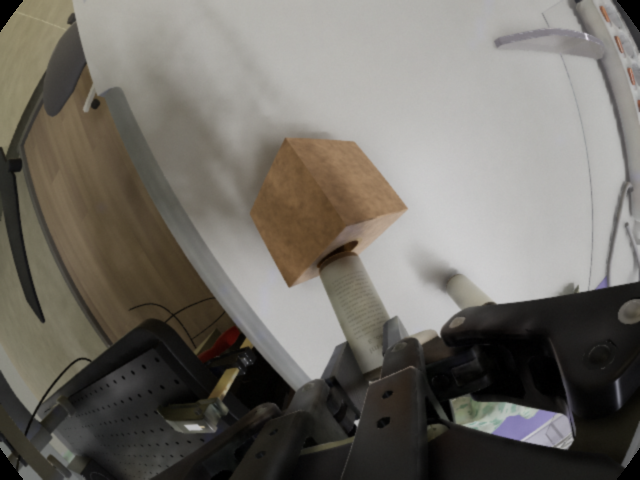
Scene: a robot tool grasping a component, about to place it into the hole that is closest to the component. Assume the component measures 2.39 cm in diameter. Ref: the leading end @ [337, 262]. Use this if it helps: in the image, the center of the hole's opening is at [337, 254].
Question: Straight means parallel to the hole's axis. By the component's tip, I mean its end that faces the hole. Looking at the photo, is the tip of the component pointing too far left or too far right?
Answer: It's pointing too far right.
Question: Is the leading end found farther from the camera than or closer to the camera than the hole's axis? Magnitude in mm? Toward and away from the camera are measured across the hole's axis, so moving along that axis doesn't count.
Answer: Unclear from this view: somewhere between 6.0 mm closer and 5.0 mm farther. I'd look again from closer, or from another side.
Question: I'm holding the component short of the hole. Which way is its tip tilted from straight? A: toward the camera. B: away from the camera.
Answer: B
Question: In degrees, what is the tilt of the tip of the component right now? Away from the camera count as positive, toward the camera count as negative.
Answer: +14°
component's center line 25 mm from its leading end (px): [356, 303]
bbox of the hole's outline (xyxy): [316, 240, 358, 267]
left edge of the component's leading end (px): [318, 272]
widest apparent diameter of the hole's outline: 49 px
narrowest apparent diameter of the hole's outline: 11 px
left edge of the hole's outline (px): [317, 267]
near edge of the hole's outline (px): [334, 249]
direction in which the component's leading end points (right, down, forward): [-0.35, -0.78, 0.51]
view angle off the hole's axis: 78°
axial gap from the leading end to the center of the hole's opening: 3.9 mm
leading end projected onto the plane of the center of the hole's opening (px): [334, 256]
